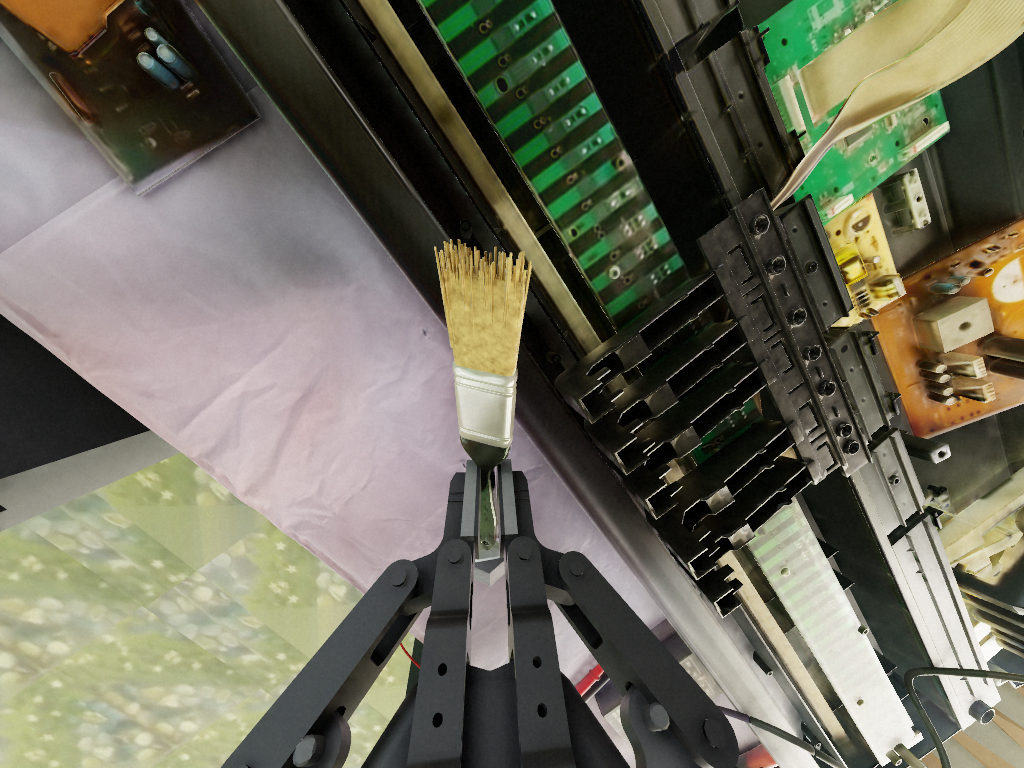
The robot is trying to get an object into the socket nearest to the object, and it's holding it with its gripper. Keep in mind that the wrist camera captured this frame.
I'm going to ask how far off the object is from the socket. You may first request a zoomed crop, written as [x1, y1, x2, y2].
[430, 480, 530, 580]
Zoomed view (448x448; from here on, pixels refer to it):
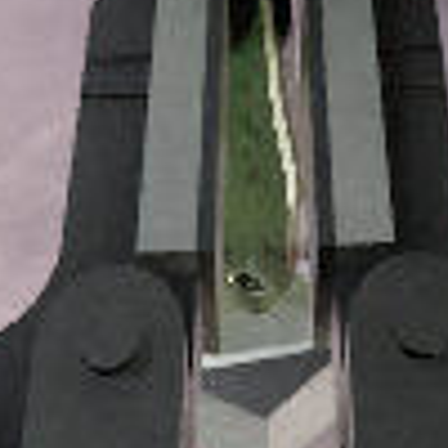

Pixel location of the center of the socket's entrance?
(255, 312)

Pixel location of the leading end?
(255, 293)

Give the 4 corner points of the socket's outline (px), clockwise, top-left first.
(197, 285), (306, 267), (315, 340), (202, 360)

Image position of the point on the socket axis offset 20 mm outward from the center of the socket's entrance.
(252, 250)

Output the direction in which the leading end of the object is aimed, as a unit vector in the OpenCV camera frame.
[-0.04, 0.78, 0.62]

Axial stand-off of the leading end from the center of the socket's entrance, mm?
0.8 mm

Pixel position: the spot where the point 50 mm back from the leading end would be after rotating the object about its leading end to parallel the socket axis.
(244, 117)

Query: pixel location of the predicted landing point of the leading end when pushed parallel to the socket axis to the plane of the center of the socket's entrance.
(255, 295)

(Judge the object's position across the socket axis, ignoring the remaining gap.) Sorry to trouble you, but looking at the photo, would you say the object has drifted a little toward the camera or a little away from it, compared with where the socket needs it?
away

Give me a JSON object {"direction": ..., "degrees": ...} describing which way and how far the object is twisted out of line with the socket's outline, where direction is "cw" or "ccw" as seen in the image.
{"direction": "cw", "degrees": 27}

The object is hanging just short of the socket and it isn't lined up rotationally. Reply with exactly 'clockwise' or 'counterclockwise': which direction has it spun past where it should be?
clockwise

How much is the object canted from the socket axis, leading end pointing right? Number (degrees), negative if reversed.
-1

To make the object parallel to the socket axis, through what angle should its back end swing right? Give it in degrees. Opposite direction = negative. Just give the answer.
-1

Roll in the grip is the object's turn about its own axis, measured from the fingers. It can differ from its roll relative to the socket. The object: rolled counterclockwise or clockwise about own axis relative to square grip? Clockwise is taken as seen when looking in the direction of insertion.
Clockwise
